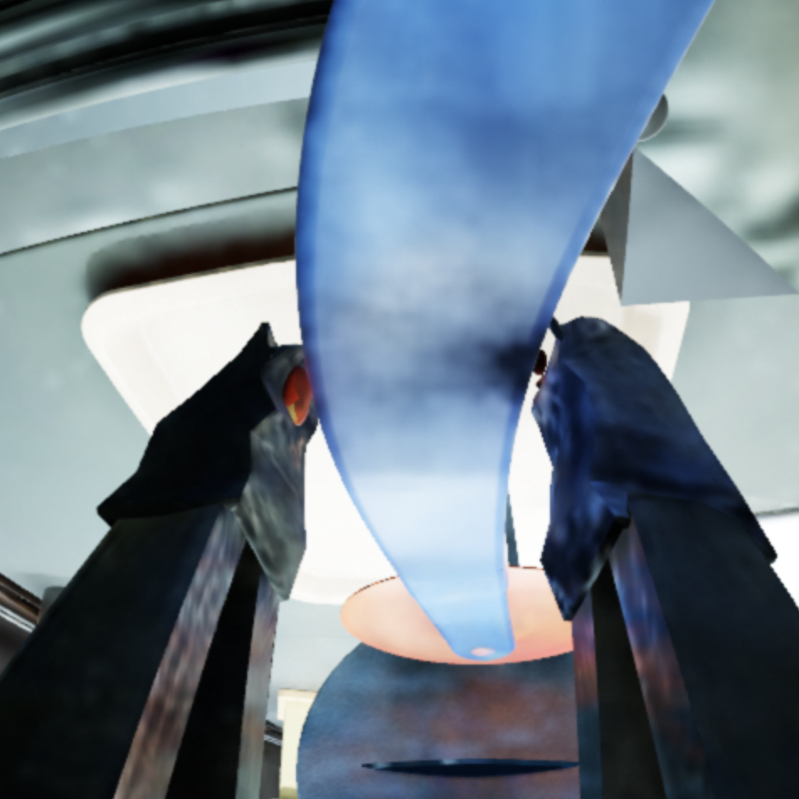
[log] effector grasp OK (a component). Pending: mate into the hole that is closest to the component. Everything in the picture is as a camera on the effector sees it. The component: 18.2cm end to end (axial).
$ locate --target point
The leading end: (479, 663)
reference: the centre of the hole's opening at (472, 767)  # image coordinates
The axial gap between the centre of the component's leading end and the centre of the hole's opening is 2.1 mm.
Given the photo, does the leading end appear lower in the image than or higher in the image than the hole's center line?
Higher
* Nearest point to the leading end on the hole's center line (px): (472, 767)
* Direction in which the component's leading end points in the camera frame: [0.03, 0.67, 0.75]
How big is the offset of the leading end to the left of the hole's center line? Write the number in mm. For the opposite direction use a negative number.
-2.1
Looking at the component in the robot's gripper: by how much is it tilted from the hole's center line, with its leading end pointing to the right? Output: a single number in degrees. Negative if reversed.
-1
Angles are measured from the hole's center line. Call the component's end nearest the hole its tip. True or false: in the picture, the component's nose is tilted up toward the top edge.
False
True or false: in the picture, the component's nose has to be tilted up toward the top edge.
True
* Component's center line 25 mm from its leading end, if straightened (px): (480, 637)
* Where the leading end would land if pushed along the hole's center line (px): (479, 665)
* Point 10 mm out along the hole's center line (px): (472, 764)
